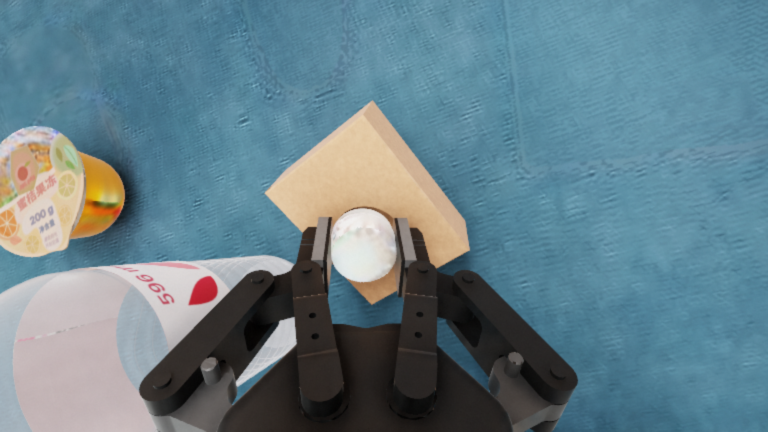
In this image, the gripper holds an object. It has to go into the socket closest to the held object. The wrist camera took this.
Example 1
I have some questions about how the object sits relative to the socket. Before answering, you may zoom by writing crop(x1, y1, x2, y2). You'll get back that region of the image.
crop(280, 130, 440, 290)
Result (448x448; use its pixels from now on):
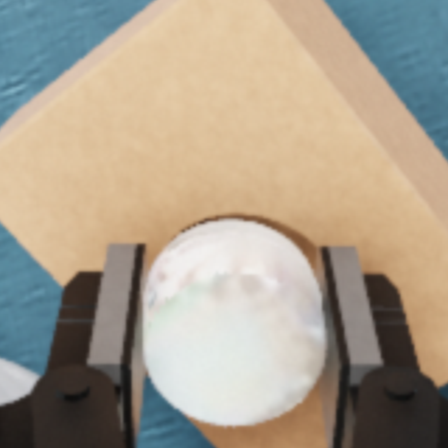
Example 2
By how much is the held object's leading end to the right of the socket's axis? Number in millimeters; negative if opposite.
-2.8
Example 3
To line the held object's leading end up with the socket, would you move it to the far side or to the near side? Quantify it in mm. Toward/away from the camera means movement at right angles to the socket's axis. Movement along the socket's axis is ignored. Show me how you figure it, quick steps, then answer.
Leading end at [231, 297], socket at [246, 300]
Gap along the axis ≈ 13.8 mm
Pushed straight in, it lands at [242, 260]
Its miss has a component of 37.0 px to the near side
Scale that way ≈ 4.38 px/mm
Offset = 37.0 / 4.38 = 8.4 mm
Answer: far side, 8.4 mm
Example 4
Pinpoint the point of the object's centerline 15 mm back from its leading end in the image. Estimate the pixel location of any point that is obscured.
[234, 338]
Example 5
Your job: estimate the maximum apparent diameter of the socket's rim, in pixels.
193 px
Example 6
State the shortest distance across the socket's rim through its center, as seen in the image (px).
162 px
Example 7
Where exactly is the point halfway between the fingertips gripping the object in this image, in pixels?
[232, 305]
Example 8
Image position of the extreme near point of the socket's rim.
[270, 217]
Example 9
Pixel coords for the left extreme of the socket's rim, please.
[152, 273]
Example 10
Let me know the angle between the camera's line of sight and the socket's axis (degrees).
32°
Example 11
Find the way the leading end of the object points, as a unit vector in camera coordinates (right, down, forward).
[-0.08, -0.43, 0.90]
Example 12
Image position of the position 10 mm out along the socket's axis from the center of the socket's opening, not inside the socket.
[238, 327]
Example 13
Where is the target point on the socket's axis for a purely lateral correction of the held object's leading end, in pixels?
[235, 338]
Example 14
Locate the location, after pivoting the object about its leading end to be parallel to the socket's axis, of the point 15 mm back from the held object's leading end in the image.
[218, 341]
